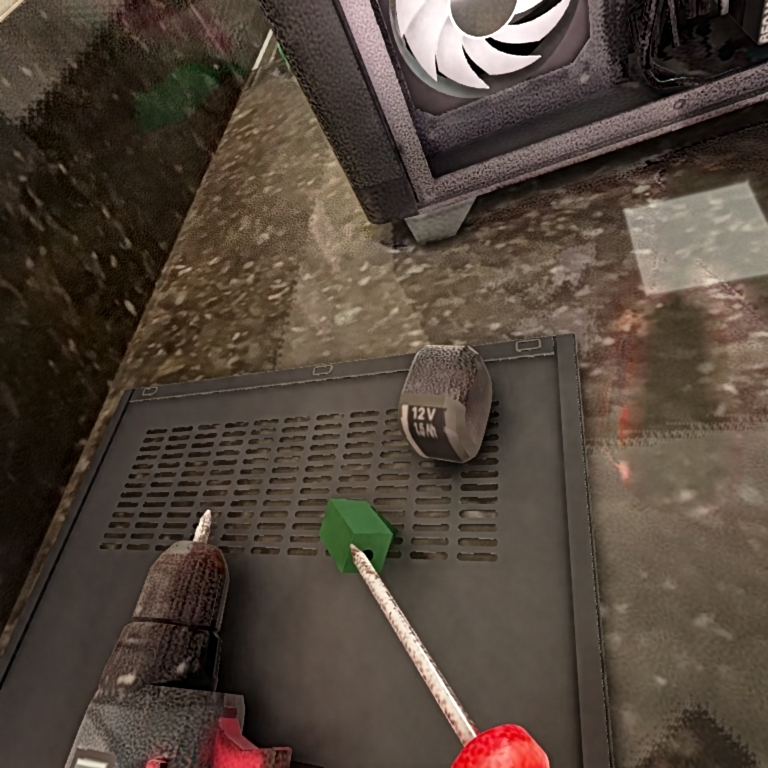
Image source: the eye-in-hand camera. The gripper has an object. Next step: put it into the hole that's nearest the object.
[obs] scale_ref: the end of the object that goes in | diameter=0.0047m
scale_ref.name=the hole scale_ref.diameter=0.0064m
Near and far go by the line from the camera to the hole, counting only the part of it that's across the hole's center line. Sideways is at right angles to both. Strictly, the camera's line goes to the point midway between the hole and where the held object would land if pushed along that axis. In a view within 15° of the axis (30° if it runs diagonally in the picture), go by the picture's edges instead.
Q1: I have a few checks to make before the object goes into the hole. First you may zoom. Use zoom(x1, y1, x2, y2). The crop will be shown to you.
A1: zoom(290, 490, 410, 610)
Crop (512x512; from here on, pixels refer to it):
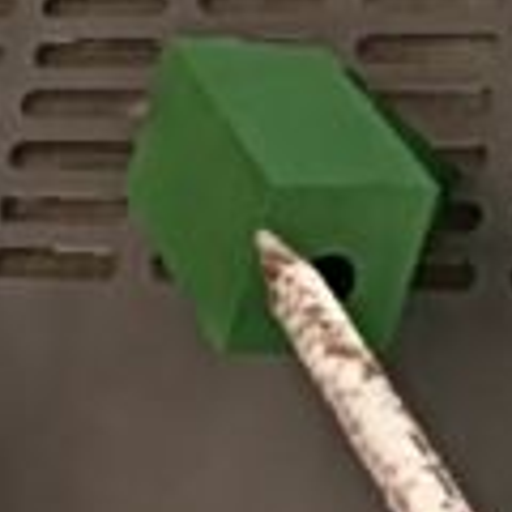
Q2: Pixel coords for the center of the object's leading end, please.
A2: (261, 236)
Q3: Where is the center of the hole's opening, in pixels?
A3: (325, 284)
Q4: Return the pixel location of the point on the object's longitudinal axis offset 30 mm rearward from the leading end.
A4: (390, 447)
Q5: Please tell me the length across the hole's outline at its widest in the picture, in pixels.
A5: 70 px
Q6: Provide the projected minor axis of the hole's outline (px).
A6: 50 px
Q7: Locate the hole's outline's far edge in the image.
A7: (339, 305)
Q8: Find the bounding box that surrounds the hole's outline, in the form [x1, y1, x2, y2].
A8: [293, 254, 356, 313]
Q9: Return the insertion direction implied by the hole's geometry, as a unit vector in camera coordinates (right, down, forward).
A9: [-0.43, -0.30, 0.85]
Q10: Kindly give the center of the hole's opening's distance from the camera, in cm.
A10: 21.9 cm
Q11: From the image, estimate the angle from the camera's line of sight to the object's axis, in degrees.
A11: 39 deg
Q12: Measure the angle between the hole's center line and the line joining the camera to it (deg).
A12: 44 deg
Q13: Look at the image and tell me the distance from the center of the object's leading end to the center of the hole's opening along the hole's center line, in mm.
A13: 4.2 mm
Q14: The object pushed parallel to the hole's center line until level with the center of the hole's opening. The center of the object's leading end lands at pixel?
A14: (244, 210)
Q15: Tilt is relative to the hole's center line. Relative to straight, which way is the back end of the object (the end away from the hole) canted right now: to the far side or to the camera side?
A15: Camera side
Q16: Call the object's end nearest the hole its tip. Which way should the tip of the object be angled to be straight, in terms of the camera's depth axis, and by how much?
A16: Toward the camera, 3°
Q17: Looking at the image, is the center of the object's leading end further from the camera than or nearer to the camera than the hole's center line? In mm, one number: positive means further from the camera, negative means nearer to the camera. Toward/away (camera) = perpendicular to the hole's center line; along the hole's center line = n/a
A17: -13.1
